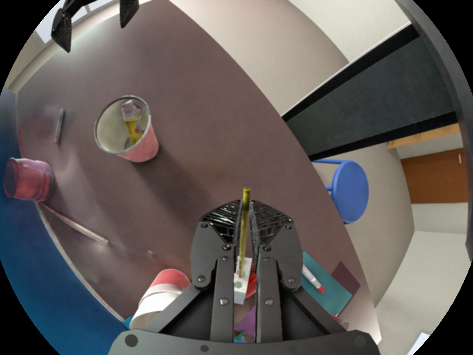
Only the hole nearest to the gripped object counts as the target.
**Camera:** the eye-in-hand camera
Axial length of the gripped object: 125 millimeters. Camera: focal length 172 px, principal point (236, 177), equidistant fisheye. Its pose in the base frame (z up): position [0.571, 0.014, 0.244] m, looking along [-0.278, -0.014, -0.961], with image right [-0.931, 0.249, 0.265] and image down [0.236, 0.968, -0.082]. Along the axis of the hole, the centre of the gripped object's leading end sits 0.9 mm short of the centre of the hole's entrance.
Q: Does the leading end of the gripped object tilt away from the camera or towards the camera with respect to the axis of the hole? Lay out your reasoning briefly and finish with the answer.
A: If it were straight, the gripped object would be seen about 38° from end-on
It's seen about 36° from end-on
Its back end leans 38 - 36 = 2° towards the camera, so its leading end points away from the camera
Answer: Away
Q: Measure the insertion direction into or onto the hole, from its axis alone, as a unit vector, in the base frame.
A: [0.21, 0.88, -0.43]
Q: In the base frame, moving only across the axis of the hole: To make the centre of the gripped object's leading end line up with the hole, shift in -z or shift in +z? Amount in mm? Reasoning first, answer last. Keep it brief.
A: Move right ≈ -0.3 mm, along [-0.85, 0.38, 0.36]
Move away from the camera ≈ 6.6 mm, along [-0.48, -0.29, -0.83]
z: -0.3 × 0.36 + 6.6 × -0.83 = -5.6 mm
Answer: 5.6 mm -z
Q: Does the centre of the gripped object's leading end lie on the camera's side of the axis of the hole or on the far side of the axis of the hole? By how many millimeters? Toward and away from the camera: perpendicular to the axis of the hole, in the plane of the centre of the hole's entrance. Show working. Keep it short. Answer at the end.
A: Leading end at (240, 276), hole at (240, 272)
Gap along the axis ≈ 0.9 mm
Pushed straight in, it lands at (240, 276)
Its miss has a component of 3.8 px towards the camera
Scale that way ≈ 0.57 px/mm
Offset = 3.8 / 0.57 = 6.7 mm
Answer: 6.7 mm to the camera's side
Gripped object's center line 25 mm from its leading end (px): (241, 264)
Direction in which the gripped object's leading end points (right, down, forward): [-0.03, 0.93, 0.37]
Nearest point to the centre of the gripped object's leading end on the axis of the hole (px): (241, 272)
